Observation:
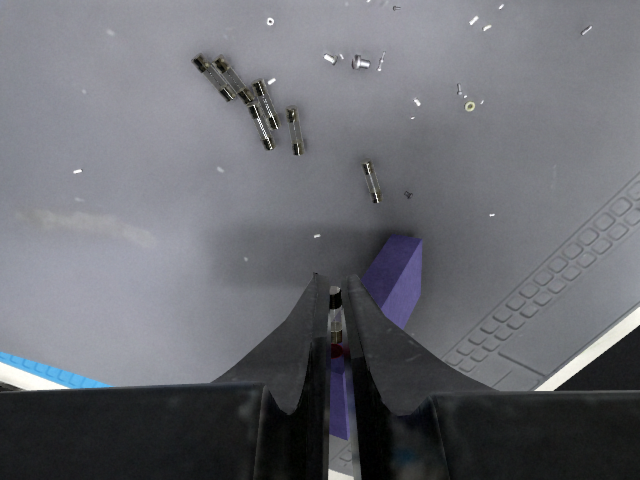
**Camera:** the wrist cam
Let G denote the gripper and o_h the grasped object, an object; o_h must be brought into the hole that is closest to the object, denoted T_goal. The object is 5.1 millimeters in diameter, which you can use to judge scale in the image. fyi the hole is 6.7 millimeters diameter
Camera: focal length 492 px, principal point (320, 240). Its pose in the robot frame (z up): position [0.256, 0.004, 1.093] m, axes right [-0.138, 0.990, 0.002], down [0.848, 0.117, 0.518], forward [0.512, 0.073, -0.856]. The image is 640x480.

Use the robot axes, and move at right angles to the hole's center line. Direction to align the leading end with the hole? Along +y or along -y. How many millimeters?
-y, 1.6 mm
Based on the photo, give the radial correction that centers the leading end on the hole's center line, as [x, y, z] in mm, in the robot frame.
[0.3, -1.6, -3.0]
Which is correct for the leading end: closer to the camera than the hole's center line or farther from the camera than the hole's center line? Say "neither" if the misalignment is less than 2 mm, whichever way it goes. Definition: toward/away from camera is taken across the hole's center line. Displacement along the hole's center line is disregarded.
closer
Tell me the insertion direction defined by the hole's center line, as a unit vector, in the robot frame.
[0.98, 0.21, 0.00]
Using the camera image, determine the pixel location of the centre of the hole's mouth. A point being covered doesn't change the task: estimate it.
(332, 350)
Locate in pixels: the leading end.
(336, 339)
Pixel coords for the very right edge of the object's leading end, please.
(344, 338)
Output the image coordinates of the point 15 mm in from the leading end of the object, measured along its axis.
(333, 302)
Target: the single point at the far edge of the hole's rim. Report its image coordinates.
(332, 343)
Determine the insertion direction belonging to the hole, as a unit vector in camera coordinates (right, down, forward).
[0.08, 0.85, 0.52]
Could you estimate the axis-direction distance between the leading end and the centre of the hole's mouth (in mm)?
7.9 mm
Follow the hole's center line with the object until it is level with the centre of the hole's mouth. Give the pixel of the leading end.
(337, 357)
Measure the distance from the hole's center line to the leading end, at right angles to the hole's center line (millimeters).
3.4 mm
